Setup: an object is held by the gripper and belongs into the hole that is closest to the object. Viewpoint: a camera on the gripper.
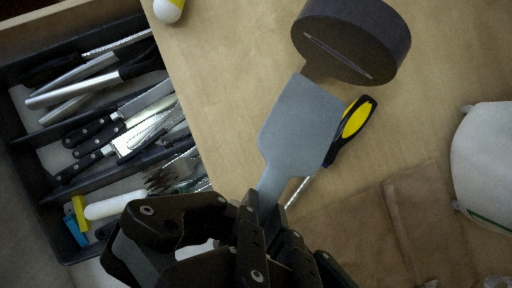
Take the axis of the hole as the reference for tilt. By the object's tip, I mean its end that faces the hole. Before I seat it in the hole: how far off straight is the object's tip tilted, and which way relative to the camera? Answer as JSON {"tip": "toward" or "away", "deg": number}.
{"tip": "away", "deg": 11}
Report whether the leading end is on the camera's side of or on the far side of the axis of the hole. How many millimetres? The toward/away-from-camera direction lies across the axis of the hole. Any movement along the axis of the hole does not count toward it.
0 mm
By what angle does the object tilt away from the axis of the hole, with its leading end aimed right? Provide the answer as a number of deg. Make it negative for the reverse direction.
-3
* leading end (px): (321, 87)
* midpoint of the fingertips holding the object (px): (260, 208)
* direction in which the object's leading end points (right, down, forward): [0.46, -0.86, 0.22]
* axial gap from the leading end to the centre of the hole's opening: 31 mm
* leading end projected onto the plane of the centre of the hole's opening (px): (339, 56)
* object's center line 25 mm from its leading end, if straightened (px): (306, 113)
